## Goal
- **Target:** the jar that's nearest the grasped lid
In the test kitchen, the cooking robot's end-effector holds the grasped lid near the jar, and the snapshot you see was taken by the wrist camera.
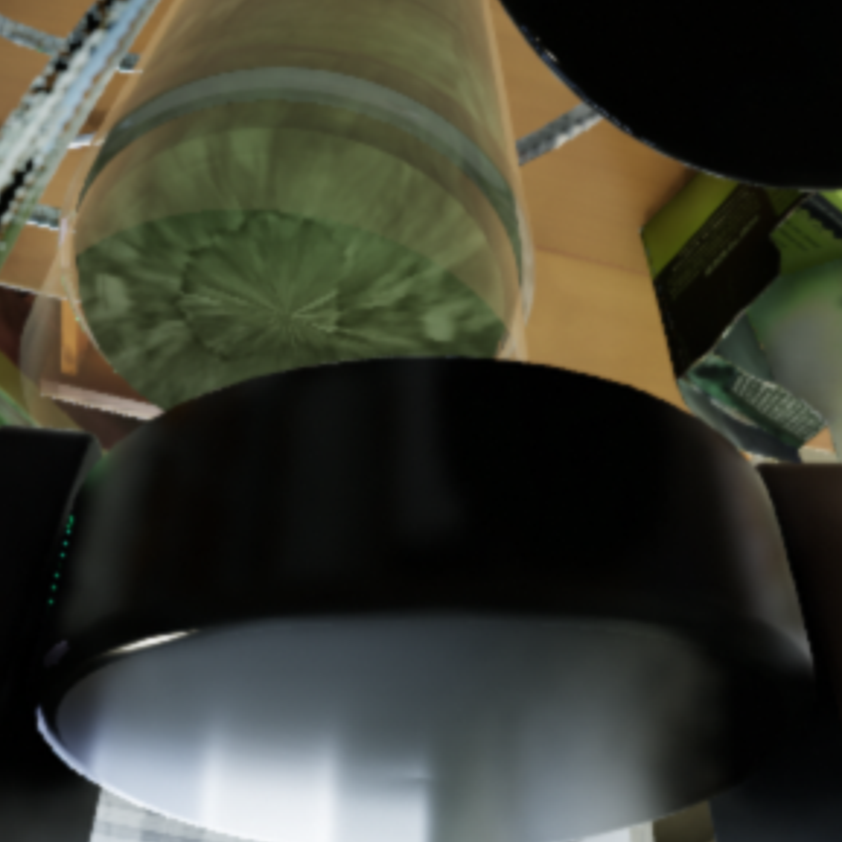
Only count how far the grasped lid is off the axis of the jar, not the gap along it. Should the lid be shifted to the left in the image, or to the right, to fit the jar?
It should be shifted to the left.
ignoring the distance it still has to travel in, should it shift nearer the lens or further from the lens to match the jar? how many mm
further from the lens, 1.4 mm
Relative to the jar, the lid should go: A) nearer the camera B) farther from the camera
B
